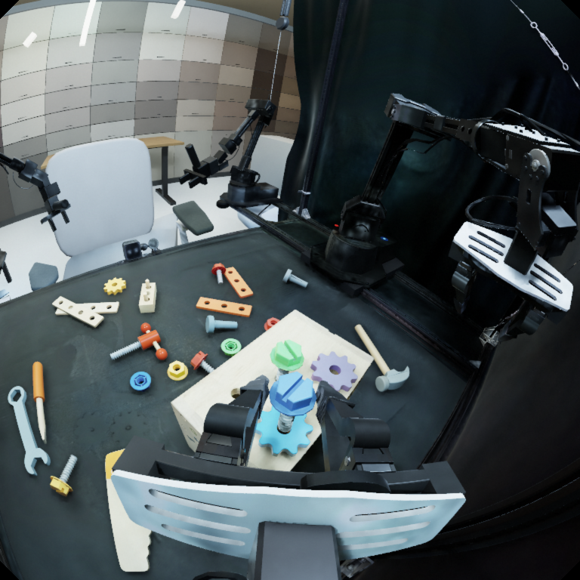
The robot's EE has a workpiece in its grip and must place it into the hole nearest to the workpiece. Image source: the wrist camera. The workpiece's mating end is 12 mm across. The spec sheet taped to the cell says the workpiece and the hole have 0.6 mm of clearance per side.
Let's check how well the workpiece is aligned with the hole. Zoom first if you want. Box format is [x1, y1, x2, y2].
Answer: [240, 390, 340, 490]
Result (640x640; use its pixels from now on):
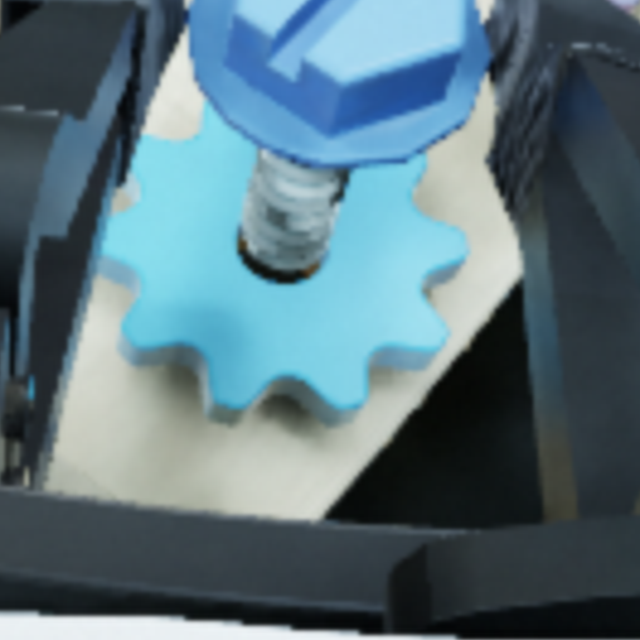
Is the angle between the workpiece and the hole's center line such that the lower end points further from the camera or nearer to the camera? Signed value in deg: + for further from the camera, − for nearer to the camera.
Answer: -3
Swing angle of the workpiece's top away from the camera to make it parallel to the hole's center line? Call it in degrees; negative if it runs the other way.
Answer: -3
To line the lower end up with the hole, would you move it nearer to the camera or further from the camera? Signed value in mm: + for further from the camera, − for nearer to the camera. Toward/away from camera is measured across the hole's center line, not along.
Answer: 8
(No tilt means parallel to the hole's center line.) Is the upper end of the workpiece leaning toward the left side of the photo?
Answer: Yes
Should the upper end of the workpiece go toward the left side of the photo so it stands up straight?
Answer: No
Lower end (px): (286, 238)
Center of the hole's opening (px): (282, 242)
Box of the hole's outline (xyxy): [236, 201, 329, 283]
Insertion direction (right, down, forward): [-0.16, 0.79, 0.59]
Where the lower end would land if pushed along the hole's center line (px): (266, 290)
